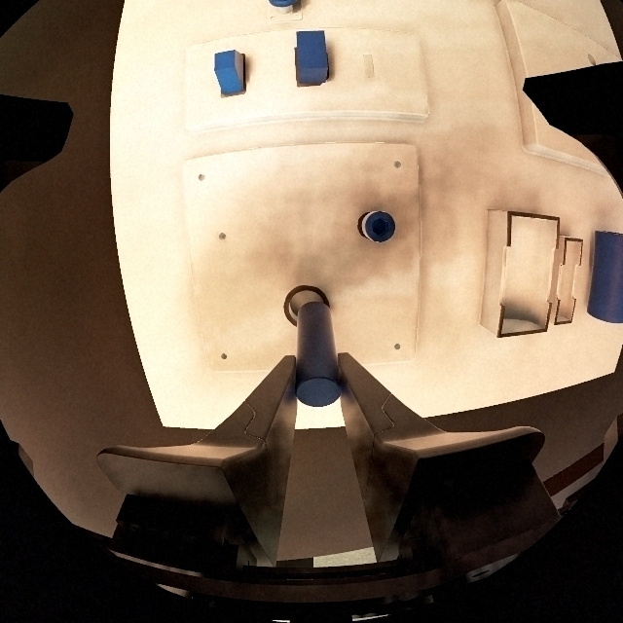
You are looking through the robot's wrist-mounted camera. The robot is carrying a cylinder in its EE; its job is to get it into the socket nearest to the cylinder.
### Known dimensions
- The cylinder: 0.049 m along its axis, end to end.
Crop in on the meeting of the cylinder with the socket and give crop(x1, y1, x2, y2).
crop(210, 240, 390, 420)
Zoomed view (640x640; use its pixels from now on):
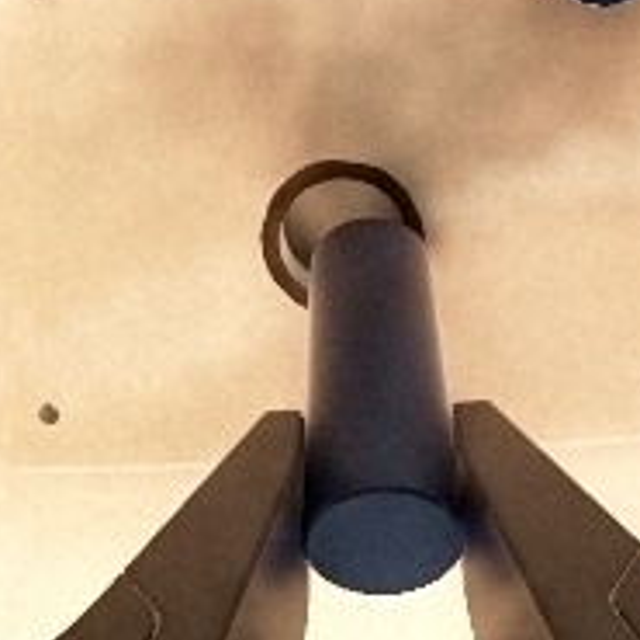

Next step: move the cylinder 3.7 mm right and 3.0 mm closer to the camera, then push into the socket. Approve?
No. That move goes the wrong way. Swing the cylinder's tail end 15° closer to the camera, pivoting on its leading end. Move the cylinder 3.7 mm left and 3.0 mm closer to the camera. Then slide it straight in.
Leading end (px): (370, 267)
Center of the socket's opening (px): (342, 241)
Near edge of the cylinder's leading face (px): (370, 215)
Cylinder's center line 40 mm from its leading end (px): (380, 481)
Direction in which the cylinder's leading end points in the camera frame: [-0.02, -0.54, 0.84]
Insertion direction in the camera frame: [-0.01, -0.31, 0.95]
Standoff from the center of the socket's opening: 2.5 mm
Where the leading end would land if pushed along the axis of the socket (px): (370, 261)
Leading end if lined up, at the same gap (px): (342, 246)
